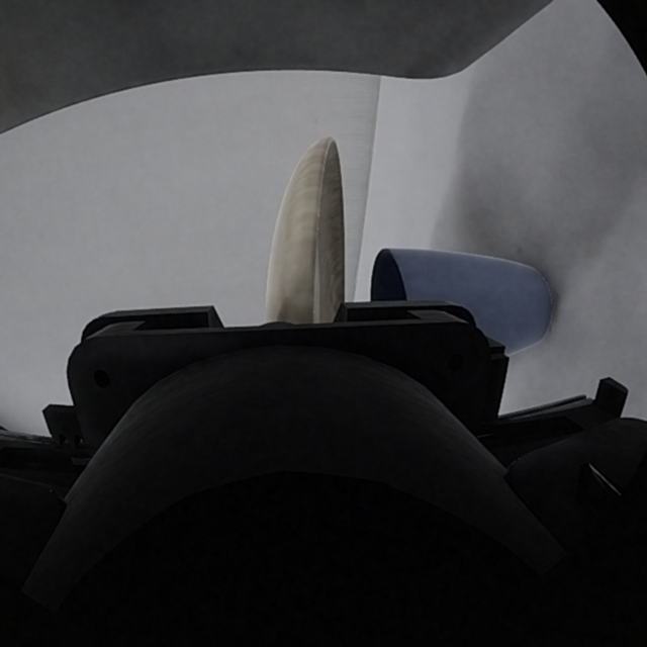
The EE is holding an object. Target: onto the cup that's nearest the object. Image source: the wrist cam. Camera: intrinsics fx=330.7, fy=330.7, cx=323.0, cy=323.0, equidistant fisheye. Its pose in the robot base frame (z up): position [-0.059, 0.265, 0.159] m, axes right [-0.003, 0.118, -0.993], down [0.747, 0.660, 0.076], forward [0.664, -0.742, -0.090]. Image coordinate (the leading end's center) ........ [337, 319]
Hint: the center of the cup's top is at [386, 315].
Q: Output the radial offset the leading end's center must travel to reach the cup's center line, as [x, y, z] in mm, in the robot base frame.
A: [0.2, -0.1, 0.0]
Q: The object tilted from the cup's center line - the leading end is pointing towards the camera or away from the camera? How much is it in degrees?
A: Towards, 11°
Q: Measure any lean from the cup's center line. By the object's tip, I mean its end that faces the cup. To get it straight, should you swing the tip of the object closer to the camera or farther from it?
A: farther
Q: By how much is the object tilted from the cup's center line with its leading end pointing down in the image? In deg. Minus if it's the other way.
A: 6
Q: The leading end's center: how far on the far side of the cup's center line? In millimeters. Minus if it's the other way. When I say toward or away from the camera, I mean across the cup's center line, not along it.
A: 0
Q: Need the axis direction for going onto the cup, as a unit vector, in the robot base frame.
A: [0.00, 0.00, -1.00]
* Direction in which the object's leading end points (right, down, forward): [0.99, 0.03, -0.10]
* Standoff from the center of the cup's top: 29 mm
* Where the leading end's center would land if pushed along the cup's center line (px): [386, 315]
